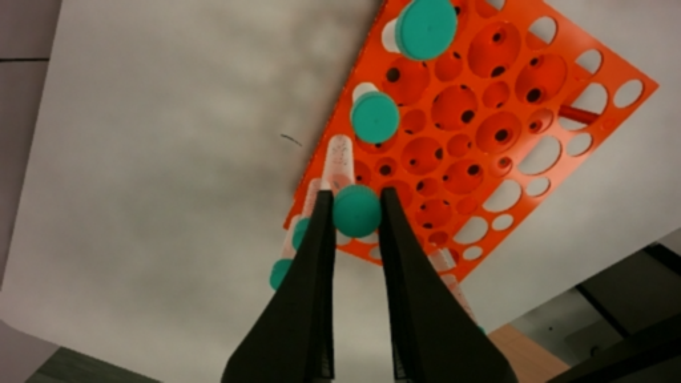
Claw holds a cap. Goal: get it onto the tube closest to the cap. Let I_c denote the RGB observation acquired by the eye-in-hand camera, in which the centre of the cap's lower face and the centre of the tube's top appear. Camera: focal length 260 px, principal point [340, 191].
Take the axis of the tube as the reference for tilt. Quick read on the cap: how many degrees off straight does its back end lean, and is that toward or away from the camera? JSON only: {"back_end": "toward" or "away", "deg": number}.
{"back_end": "toward", "deg": 10.7}

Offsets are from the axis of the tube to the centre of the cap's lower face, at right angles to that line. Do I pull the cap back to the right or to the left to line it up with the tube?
left

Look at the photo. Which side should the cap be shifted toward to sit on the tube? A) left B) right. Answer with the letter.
A

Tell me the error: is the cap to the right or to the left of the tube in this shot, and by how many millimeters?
To the right, 8.7 millimeters

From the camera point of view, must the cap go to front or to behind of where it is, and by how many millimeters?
To front, 1.9 mm

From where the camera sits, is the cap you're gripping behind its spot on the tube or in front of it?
Behind
